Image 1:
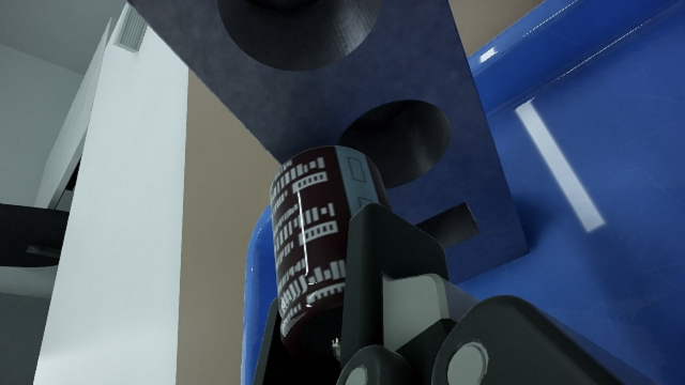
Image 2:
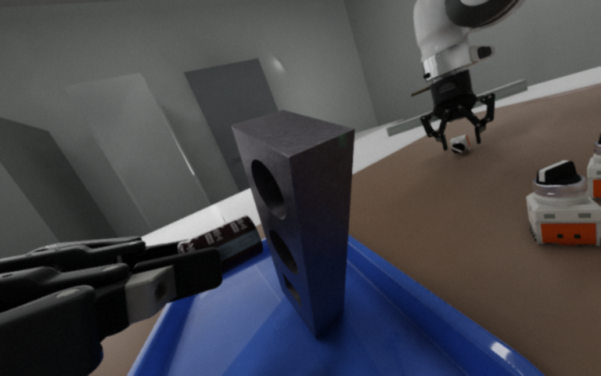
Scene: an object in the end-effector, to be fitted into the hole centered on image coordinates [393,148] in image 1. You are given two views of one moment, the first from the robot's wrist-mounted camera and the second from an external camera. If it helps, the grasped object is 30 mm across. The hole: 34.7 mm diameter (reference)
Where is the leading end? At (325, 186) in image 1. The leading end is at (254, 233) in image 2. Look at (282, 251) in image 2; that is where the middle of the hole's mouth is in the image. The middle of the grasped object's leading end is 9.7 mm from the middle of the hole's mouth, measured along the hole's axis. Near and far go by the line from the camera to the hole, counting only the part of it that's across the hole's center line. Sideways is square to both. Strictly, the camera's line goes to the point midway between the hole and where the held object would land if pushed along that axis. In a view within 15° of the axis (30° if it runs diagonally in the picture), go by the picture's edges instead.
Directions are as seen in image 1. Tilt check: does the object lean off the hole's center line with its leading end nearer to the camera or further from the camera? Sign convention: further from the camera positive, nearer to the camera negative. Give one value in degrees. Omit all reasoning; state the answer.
5
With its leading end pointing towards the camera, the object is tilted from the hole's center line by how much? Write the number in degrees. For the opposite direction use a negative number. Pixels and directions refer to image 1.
-5
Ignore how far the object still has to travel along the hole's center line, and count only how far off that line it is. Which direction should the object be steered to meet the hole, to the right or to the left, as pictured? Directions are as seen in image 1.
It should be steered to the right.
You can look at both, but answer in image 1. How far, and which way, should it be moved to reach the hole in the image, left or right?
21 mm right
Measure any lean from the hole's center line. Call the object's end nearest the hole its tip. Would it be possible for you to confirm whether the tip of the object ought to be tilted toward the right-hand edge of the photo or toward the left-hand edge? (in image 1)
It ought to be tilted toward the left-hand edge.
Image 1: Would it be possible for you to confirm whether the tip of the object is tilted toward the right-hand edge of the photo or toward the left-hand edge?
It is tilted toward the right-hand edge.
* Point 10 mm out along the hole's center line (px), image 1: (403, 173)
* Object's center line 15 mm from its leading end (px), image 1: (333, 228)
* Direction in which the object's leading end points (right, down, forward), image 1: [-0.16, -0.70, 0.70]
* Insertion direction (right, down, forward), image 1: [-0.22, -0.73, 0.64]
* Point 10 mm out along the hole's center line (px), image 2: (270, 260)
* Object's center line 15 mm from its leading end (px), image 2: (233, 243)
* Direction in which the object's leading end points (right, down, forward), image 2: [0.81, -0.34, 0.48]
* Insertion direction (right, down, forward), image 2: [0.79, -0.42, 0.45]
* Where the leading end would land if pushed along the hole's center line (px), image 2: (266, 226)
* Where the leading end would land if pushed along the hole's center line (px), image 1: (318, 161)
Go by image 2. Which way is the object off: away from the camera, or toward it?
away
